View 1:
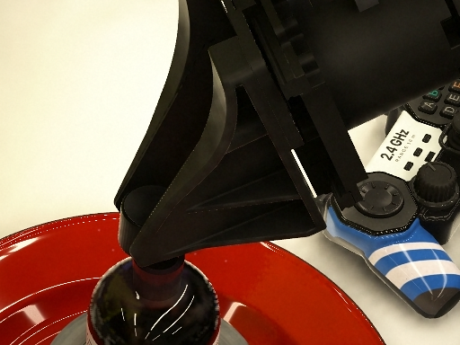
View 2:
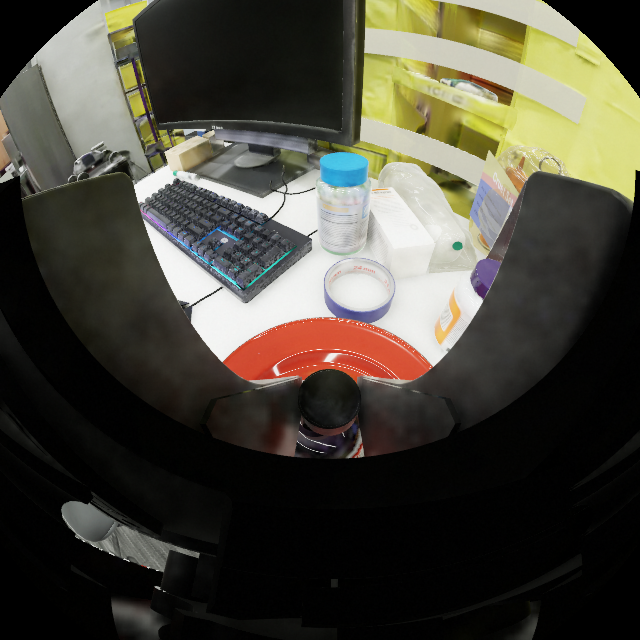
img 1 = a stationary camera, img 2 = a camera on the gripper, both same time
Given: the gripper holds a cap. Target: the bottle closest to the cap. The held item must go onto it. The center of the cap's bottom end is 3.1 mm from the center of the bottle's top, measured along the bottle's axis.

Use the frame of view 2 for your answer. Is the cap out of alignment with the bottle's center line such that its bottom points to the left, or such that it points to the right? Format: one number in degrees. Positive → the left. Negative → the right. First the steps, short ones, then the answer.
Bottom at (329, 408)
20 mm back along its center line: (329, 397)
If it were straight, that would be at (329, 396)
The difference has a component of 0.1 px to the right
At about 2.47 px/mm, that's 0.1 / 2.47 = 0.0 mm
Its upper end leans asin(0.0 / 20) = 0° that way
Answer: 0

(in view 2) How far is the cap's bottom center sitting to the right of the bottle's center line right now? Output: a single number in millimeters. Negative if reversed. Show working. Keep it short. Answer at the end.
Bottom at (329, 408), bottle at (315, 415)
Gap along the axis ≈ 3.1 mm
Pushed straight on, it lands at (329, 410)
Its miss has a component of 14.4 px to the right
Scale that way ≈ 2.07 px/mm
Offset = 14.4 / 2.07 = 7.0 mm
Answer: 7.0

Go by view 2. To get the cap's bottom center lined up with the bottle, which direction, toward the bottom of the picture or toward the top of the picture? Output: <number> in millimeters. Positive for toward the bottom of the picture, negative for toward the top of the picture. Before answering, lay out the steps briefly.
Bottom at (329, 408), bottle at (315, 415)
Gap along the axis ≈ 3.1 mm
Pushed straight on, it lands at (329, 410)
Its miss has a component of 4.8 px toward the top of the picture
Scale that way ≈ 1.97 px/mm
Offset = 4.8 / 1.97 = 2.4 mm
Answer: 2.4
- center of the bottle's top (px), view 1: (158, 255)
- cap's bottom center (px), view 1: (149, 239)
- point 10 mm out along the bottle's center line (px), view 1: (160, 239)
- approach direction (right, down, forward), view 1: [-0.08, 0.70, 0.71]
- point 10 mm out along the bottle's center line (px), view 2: (313, 410)
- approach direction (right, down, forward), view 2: [0.03, 0.55, 0.83]
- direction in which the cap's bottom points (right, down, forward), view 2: [0.03, 0.54, 0.84]
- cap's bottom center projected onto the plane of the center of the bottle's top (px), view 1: (149, 244)
